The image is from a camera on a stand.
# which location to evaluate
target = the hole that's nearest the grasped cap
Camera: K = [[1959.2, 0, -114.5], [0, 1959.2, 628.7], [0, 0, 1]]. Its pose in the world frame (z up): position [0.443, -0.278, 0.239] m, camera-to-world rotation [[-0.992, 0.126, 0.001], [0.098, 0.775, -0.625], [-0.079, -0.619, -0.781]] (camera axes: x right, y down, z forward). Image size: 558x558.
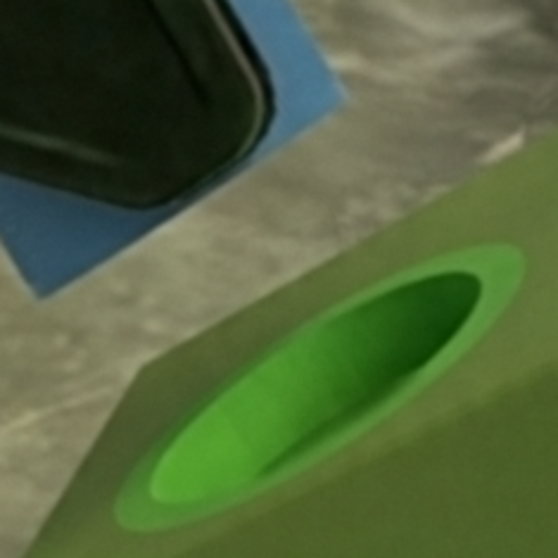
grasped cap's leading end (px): (189, 201)
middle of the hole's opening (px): (309, 385)
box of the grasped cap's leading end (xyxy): [37, 97, 348, 302]
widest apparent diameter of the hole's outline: 391 px
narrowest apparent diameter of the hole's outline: 99 px
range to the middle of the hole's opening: 18.2 cm
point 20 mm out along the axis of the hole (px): (187, 202)
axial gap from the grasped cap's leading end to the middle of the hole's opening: 18.7 mm
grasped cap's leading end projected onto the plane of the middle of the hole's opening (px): (299, 366)
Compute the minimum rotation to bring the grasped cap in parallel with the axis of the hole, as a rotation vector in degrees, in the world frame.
[-6, 0, 4]
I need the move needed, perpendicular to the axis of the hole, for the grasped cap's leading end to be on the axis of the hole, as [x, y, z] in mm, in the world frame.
[0.9, 6.5, 4.0]
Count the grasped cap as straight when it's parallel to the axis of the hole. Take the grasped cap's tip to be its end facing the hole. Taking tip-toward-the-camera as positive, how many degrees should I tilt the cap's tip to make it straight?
-7 degrees
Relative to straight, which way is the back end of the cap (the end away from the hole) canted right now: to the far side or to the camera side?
Far side
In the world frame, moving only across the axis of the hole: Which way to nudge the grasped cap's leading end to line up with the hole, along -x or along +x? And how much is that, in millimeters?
+x, 0.9 mm
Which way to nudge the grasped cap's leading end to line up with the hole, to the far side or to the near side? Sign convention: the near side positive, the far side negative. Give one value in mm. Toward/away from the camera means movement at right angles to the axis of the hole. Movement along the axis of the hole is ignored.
7.7
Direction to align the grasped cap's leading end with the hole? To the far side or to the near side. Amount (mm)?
near side, 7.7 mm
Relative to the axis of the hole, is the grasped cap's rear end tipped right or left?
right
